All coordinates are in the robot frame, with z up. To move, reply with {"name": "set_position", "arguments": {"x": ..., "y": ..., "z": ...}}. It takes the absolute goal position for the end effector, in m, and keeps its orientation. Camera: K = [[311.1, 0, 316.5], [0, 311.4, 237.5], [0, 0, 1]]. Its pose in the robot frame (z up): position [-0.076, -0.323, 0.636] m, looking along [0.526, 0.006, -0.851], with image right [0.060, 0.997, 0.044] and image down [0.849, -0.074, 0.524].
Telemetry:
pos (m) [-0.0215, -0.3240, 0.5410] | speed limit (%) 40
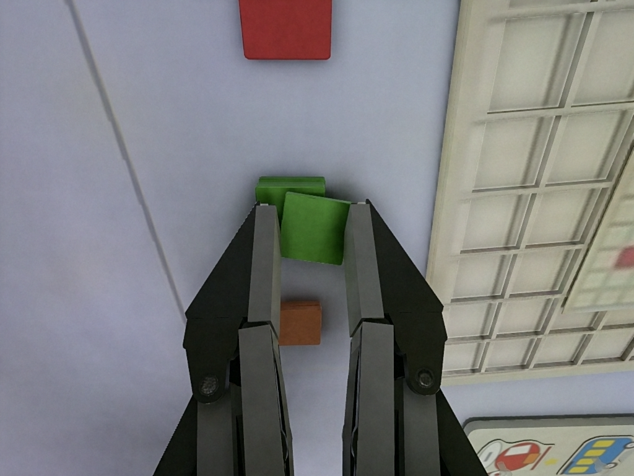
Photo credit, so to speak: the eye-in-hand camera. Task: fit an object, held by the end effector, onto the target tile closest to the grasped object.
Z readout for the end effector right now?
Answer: 0.5410 m

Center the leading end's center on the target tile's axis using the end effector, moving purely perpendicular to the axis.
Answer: {"name": "set_position", "arguments": {"x": -0.0244, "y": -0.3331, "z": 0.5410}}

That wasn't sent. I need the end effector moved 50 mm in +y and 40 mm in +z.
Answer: {"name": "set_position", "arguments": {"x": -0.0215, "y": -0.2740, "z": 0.5810}}
